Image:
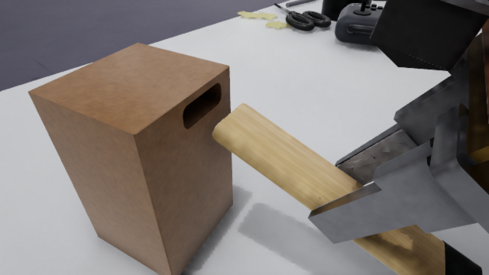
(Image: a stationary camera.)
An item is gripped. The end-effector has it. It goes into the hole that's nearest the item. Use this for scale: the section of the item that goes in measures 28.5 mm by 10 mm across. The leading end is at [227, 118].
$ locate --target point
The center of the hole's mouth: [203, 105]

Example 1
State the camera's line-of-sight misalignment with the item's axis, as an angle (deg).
77°
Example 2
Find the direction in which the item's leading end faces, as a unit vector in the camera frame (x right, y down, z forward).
[-0.80, -0.58, 0.14]
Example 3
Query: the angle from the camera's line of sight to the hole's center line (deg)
59°
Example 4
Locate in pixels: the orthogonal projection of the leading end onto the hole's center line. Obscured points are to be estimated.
[216, 109]
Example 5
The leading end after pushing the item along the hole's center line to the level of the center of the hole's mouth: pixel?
[215, 114]
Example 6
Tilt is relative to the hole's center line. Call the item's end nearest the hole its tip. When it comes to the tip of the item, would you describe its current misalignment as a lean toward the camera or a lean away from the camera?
Toward
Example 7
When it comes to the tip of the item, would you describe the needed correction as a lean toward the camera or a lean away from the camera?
Away
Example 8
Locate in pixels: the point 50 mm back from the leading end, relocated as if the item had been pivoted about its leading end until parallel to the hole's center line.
[324, 150]
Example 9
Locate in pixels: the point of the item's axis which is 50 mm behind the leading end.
[310, 178]
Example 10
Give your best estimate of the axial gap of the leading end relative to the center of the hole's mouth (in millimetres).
7.4 mm
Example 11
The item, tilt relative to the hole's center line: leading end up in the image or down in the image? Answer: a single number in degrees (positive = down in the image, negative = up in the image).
-17
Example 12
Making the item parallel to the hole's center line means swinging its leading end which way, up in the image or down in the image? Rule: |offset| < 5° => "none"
Down
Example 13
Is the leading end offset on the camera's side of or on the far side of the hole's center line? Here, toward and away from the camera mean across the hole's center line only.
Far side
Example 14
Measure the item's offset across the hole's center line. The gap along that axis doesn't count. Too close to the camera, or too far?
Too far.
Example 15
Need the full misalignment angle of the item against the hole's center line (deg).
21°
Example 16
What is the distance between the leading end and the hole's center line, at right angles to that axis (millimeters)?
13.5 mm
